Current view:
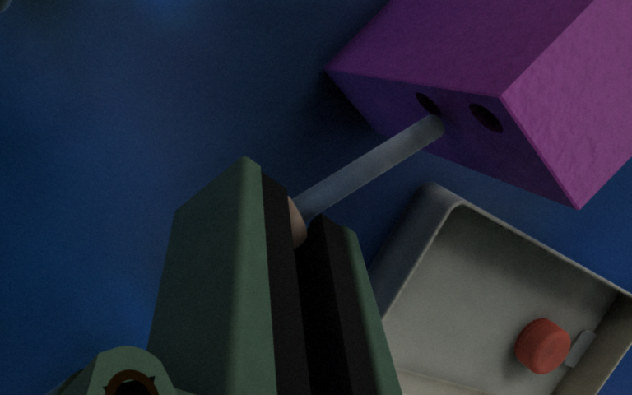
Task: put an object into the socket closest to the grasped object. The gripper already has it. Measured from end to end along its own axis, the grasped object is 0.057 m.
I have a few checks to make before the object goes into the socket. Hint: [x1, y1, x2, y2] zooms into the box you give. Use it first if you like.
[310, 50, 480, 220]
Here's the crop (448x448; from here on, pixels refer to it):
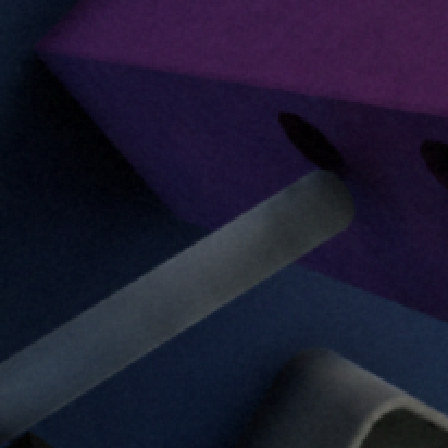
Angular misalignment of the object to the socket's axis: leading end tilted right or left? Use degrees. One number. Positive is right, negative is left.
14
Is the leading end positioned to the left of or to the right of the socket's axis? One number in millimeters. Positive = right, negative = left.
4.8
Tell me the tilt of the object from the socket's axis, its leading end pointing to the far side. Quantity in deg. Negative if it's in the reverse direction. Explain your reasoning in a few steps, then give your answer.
If it were straight, the object would be seen about 74° from end-on
It's seen about 65° from end-on
Its back end leans 74 - 65 = 9° to the near side, so its leading end points to the far side
Answer: 9
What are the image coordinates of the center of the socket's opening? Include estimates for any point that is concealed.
(313, 145)
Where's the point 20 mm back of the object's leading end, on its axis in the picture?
(158, 302)
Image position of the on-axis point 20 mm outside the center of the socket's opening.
(161, 298)
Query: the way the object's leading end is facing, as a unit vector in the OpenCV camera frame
[0.85, -0.51, 0.17]
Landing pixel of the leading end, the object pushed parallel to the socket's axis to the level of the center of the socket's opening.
(353, 179)
